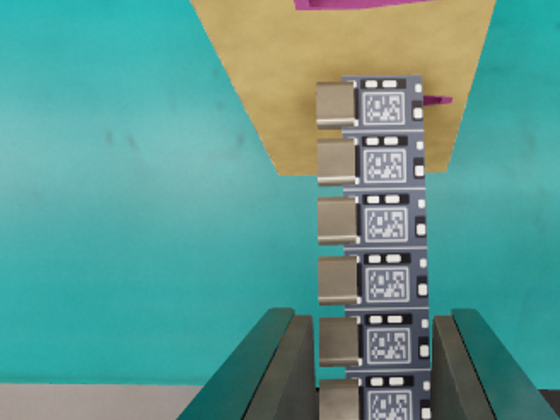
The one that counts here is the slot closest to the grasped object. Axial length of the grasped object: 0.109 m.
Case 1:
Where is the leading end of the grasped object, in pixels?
(369, 76)
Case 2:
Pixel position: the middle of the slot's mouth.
(385, 101)
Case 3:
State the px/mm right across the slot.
4.9
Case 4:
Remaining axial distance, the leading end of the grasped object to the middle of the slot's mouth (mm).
0.6 mm
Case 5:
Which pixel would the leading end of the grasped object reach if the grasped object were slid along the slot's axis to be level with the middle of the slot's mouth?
(369, 73)
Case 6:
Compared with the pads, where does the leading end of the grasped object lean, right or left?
left
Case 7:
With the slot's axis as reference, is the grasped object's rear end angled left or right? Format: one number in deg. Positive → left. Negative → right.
0
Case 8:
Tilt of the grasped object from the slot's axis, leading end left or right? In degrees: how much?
0°
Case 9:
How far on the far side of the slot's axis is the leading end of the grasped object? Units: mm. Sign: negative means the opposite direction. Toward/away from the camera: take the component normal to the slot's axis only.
-9.8
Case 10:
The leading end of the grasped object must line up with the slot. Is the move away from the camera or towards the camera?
away
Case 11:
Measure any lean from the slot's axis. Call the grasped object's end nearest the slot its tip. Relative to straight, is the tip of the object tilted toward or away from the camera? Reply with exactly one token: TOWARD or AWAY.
TOWARD
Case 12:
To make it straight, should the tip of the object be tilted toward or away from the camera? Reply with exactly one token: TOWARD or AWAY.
AWAY
